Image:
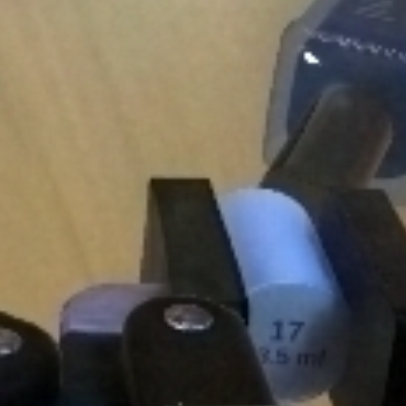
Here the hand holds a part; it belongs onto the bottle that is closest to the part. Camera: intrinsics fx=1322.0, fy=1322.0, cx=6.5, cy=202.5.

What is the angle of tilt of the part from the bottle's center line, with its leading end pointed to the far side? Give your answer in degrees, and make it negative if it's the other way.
18
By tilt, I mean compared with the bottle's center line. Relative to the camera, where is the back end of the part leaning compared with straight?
Toward the camera
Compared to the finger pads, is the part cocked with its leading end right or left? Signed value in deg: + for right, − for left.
0
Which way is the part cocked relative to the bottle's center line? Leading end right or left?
left
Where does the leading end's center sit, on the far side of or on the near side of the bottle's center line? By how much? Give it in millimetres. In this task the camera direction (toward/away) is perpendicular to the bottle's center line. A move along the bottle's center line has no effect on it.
4.9 mm to the far side
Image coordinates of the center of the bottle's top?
[302, 207]
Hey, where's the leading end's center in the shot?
[251, 246]
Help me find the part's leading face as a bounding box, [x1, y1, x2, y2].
[187, 187, 316, 303]
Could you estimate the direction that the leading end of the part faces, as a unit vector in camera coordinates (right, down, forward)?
[0.03, -0.39, 0.92]
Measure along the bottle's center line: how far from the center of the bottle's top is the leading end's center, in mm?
7.0 mm
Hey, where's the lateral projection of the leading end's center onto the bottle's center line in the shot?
[287, 232]
